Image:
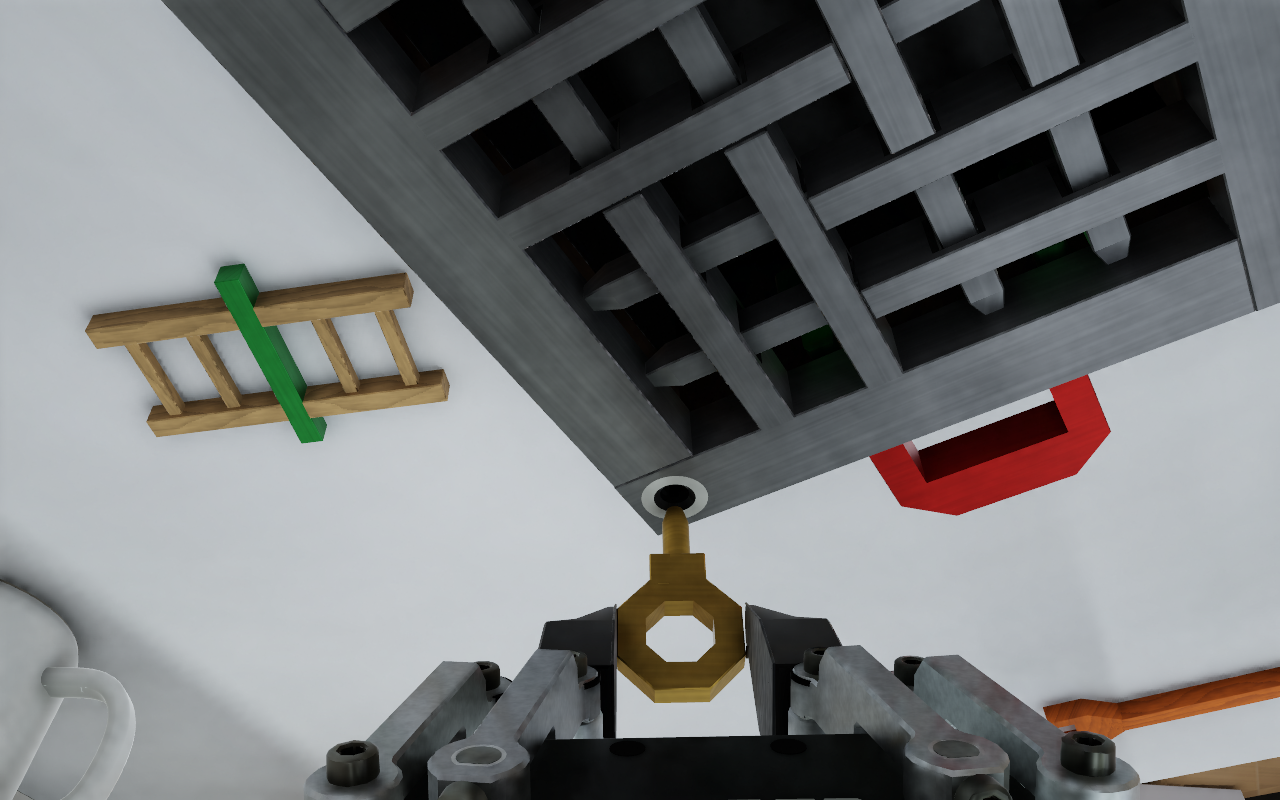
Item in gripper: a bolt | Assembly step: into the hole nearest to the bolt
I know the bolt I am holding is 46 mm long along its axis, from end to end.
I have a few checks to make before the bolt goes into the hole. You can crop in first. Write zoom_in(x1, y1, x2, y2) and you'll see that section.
zoom_in(610, 490, 790, 670)
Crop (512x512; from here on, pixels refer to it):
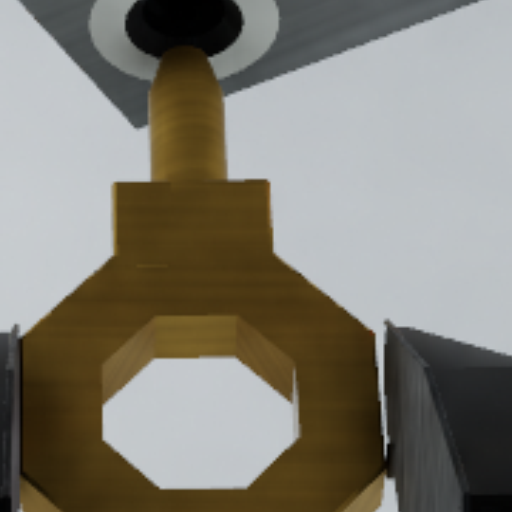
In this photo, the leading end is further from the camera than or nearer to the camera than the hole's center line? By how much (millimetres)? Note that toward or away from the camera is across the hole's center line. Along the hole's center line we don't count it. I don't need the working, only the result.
3.3 mm further
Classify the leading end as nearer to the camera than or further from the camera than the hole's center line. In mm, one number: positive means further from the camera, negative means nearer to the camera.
3.3
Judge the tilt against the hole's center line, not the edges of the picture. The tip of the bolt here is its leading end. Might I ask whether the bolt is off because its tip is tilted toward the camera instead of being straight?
Yes
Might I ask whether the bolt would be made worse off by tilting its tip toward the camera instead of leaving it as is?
Yes
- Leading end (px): (184, 57)
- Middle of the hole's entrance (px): (184, 23)
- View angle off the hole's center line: 50 deg
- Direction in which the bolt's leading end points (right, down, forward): [-0.01, -0.75, 0.67]
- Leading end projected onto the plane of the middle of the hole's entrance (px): (183, 49)
